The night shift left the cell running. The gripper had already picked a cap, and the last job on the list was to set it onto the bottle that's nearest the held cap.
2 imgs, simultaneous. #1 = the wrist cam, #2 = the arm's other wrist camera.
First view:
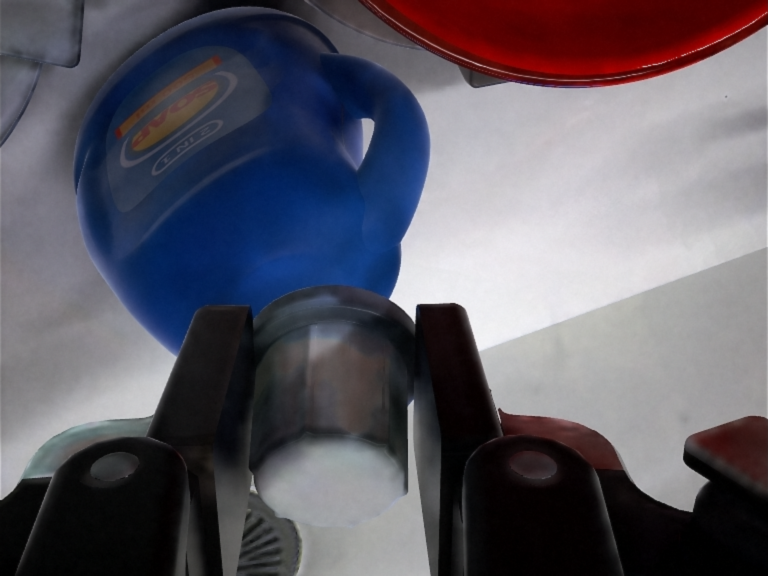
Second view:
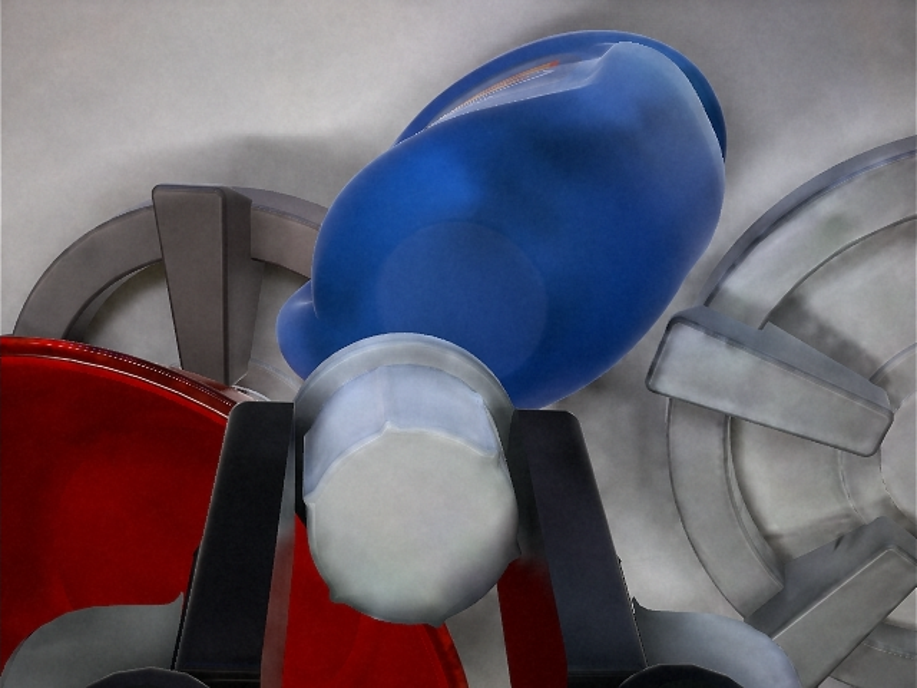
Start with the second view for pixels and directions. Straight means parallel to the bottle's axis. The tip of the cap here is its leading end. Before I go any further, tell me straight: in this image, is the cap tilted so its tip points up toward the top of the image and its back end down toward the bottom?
No

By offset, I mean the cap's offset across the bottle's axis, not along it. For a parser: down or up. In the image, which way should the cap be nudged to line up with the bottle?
up

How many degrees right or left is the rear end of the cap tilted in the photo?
19° right.

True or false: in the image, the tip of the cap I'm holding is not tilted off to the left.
False

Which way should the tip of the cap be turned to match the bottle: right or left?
Right
